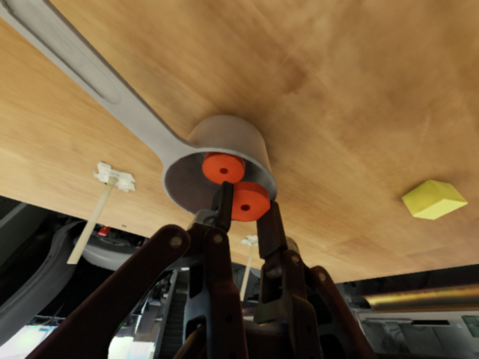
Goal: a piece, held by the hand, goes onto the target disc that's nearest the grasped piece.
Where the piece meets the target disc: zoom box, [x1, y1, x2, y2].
[160, 90, 330, 260]
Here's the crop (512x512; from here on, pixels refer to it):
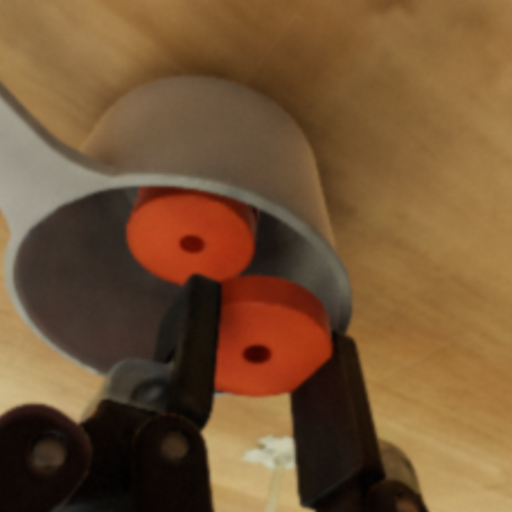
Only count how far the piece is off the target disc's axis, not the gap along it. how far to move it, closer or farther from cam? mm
closer, 1.6 mm
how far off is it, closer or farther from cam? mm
farther, 1.6 mm
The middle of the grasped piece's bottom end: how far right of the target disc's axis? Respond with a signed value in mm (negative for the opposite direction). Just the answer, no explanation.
20.2
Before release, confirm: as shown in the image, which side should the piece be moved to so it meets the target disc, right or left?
Left
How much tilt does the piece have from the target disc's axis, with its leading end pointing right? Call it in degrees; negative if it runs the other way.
-1
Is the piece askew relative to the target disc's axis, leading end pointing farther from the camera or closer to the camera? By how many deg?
4 degrees farther
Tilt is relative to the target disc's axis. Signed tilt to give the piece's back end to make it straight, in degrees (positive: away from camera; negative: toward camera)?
+4°
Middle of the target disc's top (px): [190, 245]
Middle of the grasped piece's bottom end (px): [255, 324]
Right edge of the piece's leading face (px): [326, 331]
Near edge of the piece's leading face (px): [265, 272]
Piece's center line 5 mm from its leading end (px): [255, 339]
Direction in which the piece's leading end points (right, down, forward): [0.03, -0.68, 0.73]
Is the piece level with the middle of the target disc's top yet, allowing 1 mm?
No
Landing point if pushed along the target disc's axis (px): [258, 257]
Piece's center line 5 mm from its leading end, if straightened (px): [255, 340]
